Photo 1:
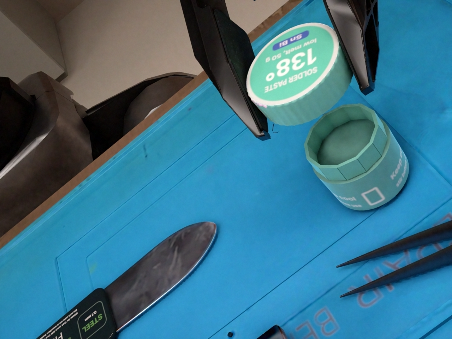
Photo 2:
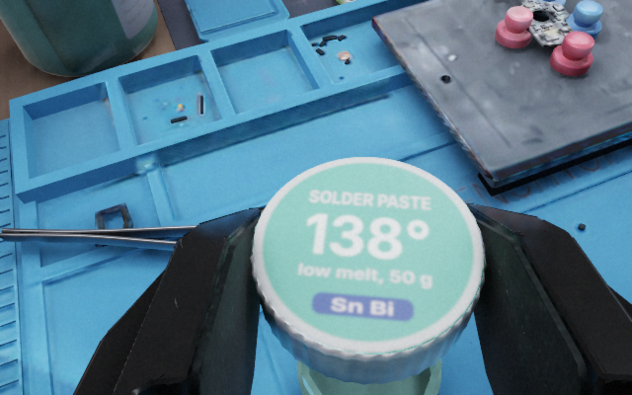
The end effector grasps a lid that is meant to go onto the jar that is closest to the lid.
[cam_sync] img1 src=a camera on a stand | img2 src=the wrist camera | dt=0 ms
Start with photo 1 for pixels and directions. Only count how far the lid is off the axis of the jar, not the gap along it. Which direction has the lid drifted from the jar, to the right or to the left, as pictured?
It has drifted to the right.

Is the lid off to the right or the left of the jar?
It's off to the right.

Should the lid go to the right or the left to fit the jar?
It should go to the left.

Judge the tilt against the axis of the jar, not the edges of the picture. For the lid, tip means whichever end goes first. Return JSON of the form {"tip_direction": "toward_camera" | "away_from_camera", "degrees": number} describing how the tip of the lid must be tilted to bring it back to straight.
{"tip_direction": "toward_camera", "degrees": 2}

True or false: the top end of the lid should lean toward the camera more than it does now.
False

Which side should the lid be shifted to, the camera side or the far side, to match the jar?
The far side, 2 mm.

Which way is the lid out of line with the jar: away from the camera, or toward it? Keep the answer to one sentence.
It is out of line toward the camera.
